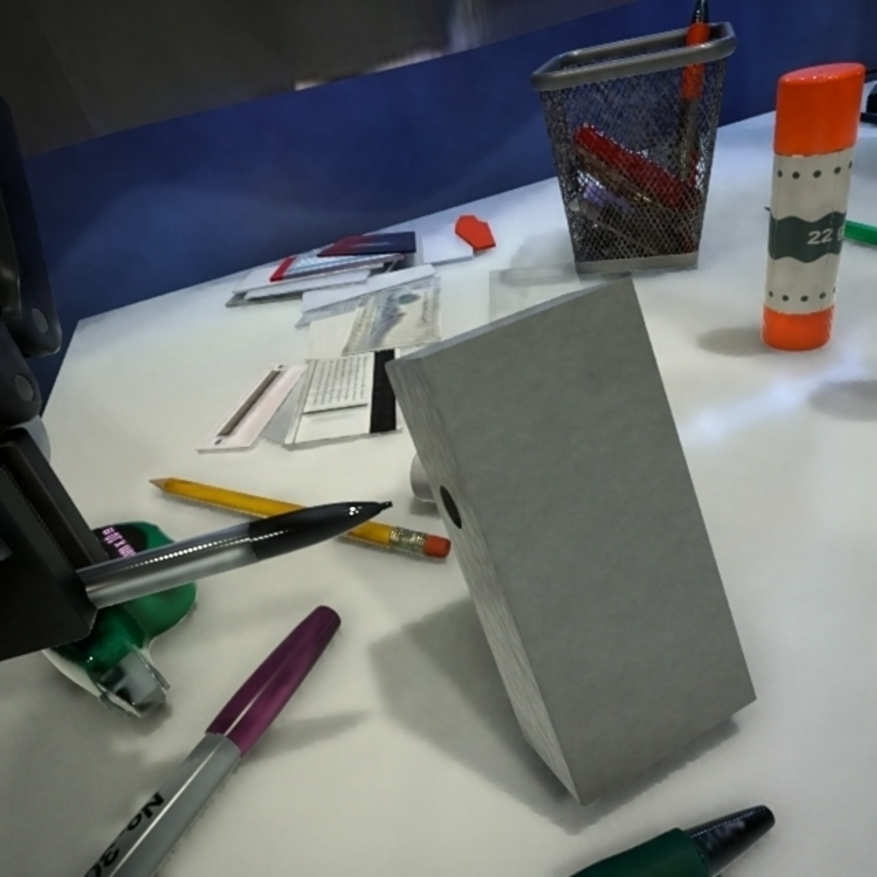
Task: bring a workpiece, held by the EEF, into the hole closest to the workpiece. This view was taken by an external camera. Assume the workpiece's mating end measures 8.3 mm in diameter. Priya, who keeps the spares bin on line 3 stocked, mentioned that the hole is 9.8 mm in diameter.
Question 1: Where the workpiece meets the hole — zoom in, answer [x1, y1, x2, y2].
[230, 390, 480, 640]
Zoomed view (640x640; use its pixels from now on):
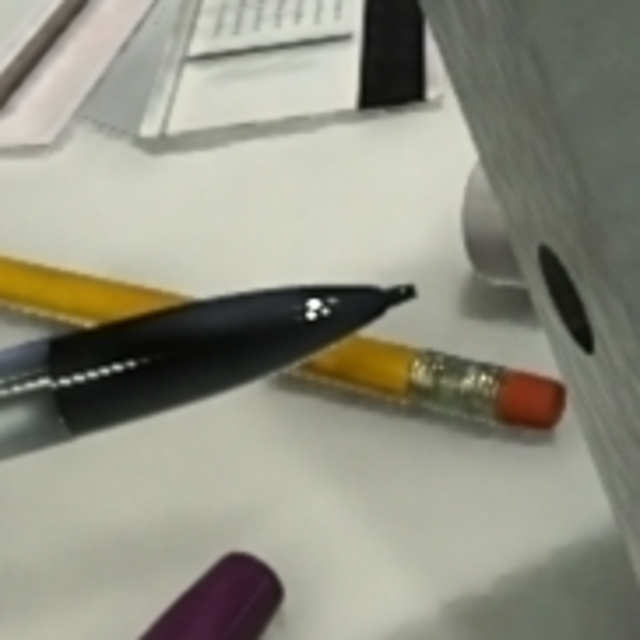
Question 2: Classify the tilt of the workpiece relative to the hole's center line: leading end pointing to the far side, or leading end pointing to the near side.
Near side
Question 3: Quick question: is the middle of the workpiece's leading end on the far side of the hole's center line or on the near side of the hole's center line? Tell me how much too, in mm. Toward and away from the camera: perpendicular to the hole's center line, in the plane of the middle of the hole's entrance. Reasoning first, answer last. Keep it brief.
Leading end at [416, 290], hole at [565, 299]
Gap along the axis ≈ 10.5 mm
Pushed straight in, it lands at [534, 237]
Its miss has a component of 3.6 px to the far side
Scale that way ≈ 2.82 px/mm
Offset = 3.6 / 2.82 = 1.3 mm
=> 1.3 mm to the far side
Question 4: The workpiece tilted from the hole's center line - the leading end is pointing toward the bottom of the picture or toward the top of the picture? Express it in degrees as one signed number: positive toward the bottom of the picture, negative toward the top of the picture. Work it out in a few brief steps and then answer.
Leading end at [416, 290]
30 mm back along its center line: [48, 392]
If it were straight, that would be at [53, 451]
The difference has a component of 58.8 px toward the top of the picture
At about 13.0 px/mm, that's 58.8 / 13.0 = 4.5 mm
Its tail end leans asin(4.5 / 30) = 9° that way, so its leading end points toward the bottom of the picture
=> 9
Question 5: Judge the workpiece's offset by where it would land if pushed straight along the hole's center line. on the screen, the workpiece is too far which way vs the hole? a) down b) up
b
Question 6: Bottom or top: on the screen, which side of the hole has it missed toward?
top
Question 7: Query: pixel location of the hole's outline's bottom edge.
[591, 355]
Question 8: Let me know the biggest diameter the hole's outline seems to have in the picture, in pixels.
122
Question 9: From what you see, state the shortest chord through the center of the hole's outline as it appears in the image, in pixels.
28
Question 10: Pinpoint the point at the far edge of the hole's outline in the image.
[552, 303]
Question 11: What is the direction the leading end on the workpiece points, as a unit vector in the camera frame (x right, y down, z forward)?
[0.96, -0.26, 0.04]
